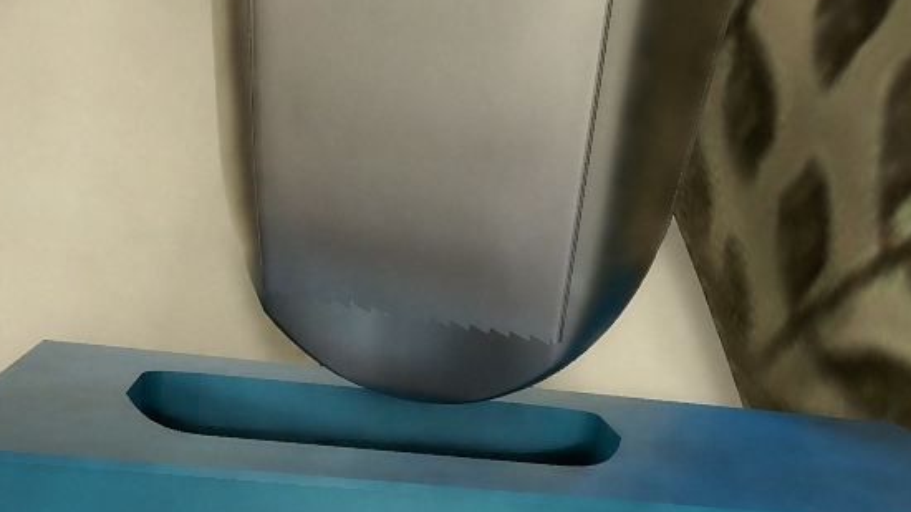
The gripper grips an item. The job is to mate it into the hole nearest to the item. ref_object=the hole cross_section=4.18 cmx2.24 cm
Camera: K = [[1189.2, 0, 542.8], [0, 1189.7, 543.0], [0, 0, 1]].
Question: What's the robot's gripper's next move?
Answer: Swing the item's back end 6° to the far side, pivoting on its leading end. Twist it 20° counterclockwise, as seen from its back end. Move the item 3.1 mm left. Then push it straight in.
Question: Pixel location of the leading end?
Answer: (424,387)
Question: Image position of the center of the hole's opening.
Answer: (383,417)
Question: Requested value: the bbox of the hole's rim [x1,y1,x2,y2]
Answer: [129, 371, 621, 466]
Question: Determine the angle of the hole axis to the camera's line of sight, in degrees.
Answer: 77°
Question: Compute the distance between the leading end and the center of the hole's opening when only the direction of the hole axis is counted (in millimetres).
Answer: 3.0 mm
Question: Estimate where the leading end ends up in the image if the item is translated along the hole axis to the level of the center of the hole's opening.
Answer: (420,422)
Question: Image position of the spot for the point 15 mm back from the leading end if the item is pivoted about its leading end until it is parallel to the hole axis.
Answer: (442,202)
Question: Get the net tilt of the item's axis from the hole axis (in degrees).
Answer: 6°
